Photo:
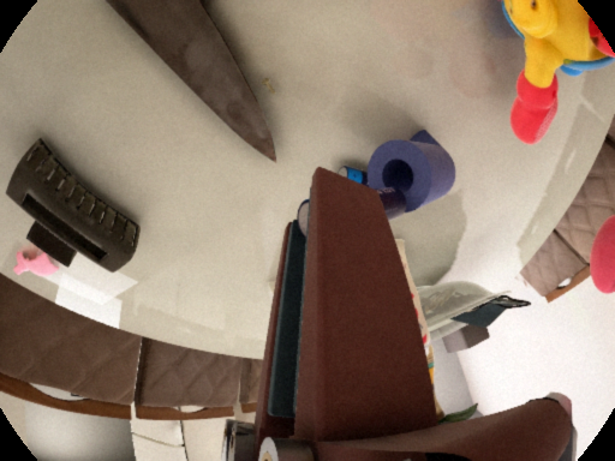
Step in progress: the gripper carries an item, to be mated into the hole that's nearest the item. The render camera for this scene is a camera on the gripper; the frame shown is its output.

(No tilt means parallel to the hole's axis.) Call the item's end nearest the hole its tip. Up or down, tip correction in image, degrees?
Up 3.1°
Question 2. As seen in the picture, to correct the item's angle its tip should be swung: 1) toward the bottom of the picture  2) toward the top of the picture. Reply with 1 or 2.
2
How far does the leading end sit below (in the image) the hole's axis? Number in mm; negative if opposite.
10.9
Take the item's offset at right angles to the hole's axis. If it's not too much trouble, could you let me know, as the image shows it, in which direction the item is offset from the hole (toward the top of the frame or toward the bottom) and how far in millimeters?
Toward the bottom of the frame, 10.9 mm
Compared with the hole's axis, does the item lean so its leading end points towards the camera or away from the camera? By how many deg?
1.4° towards
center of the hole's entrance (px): [397, 176]
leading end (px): [393, 202]
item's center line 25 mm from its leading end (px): [359, 210]
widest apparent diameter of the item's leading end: 32 px
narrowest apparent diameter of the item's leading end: 27 px
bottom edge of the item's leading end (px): [396, 218]
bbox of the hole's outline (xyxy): [382, 158, 413, 194]
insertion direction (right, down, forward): [0.73, -0.25, 0.64]
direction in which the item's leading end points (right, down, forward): [0.76, -0.20, 0.62]
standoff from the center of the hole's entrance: 7.3 mm
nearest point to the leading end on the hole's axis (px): [390, 177]
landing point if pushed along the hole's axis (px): [400, 200]
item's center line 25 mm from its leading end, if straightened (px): [361, 213]
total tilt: 3.4°
